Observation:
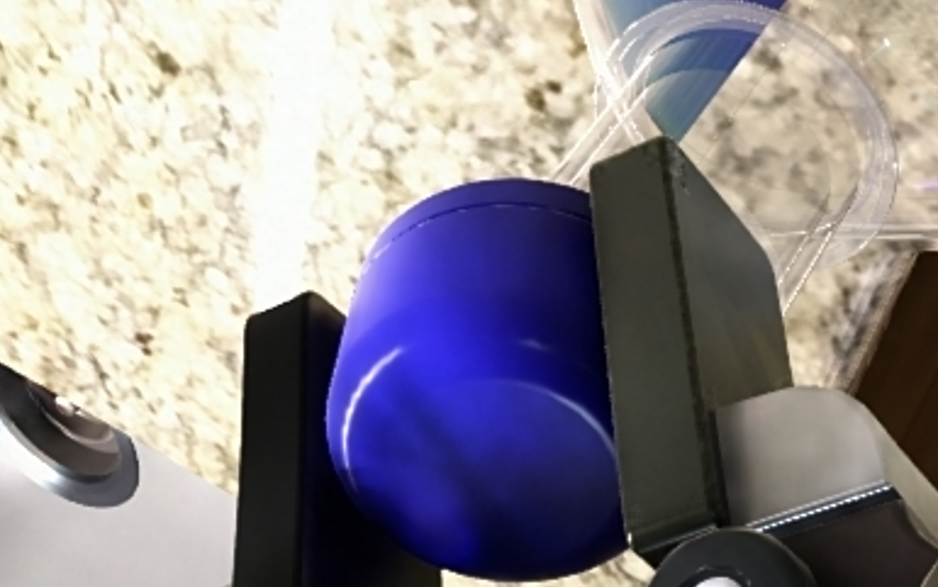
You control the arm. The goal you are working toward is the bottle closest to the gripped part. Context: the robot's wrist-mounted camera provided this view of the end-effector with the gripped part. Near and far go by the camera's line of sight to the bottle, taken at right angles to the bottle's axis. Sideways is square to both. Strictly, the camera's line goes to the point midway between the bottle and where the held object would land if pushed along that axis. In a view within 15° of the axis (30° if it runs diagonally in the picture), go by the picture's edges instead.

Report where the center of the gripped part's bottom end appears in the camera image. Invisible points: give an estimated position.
(524, 320)

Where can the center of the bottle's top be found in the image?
(655, 263)

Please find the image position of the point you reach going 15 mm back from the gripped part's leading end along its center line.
(505, 429)

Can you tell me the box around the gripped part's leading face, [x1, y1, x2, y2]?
[355, 176, 696, 451]

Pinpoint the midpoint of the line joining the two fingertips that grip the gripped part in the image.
(509, 279)

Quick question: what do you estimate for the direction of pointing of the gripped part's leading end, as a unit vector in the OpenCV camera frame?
[0.14, -0.55, 0.82]

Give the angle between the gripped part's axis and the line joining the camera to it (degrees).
37.3

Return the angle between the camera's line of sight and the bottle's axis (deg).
45.0

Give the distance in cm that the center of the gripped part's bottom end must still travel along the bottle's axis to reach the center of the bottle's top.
1.28 cm

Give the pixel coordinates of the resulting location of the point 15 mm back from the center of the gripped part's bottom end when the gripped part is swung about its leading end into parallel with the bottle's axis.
(441, 427)

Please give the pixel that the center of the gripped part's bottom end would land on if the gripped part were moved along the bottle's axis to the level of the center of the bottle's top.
(586, 239)

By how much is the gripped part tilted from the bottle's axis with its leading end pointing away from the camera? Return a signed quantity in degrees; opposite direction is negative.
+14.5

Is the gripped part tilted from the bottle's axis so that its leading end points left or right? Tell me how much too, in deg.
16.8° left

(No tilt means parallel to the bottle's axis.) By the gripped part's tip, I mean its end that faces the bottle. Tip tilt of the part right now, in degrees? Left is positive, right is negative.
+16.8°

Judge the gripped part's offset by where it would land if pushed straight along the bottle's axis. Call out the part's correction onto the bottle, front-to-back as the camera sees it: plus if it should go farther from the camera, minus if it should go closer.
-2.8 mm

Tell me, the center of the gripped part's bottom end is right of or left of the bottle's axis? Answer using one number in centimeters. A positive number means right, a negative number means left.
-0.64

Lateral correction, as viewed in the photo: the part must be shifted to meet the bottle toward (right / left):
Right
